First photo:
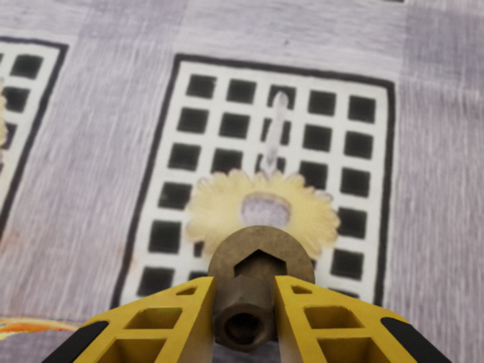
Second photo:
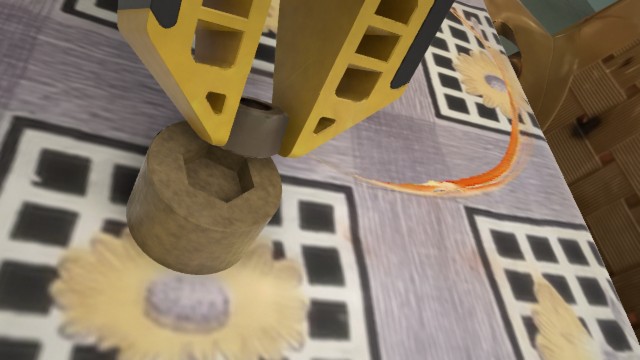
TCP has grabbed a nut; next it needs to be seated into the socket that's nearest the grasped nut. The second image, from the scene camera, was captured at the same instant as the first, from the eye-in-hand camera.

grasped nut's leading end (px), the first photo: [243, 299]
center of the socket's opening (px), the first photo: [261, 280]
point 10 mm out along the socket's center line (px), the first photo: [262, 283]
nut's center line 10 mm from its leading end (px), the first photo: [243, 321]
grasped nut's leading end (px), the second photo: [243, 146]
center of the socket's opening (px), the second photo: [218, 170]
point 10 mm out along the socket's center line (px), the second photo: [231, 148]
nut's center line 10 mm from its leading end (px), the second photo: [251, 113]
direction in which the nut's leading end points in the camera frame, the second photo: [-0.29, 0.91, 0.31]
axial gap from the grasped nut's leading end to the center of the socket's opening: 5.1 mm
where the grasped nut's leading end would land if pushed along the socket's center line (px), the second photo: [236, 157]
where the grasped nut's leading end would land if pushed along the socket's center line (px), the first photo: [243, 297]
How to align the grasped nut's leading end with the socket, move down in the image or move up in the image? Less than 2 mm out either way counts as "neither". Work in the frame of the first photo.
up
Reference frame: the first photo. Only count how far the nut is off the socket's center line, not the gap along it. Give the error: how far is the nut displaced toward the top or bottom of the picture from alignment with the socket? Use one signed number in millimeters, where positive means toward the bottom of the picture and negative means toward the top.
+5.9 mm
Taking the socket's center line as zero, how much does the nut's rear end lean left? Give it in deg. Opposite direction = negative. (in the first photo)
0
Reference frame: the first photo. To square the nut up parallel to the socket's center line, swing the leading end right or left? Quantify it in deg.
0°
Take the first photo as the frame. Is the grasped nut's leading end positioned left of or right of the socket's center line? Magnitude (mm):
left, 6.3 mm
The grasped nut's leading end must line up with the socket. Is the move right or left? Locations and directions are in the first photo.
right
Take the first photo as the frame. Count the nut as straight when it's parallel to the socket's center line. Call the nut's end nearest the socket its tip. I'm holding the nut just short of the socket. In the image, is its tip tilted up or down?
Up
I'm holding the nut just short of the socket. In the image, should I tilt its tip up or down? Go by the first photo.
Down
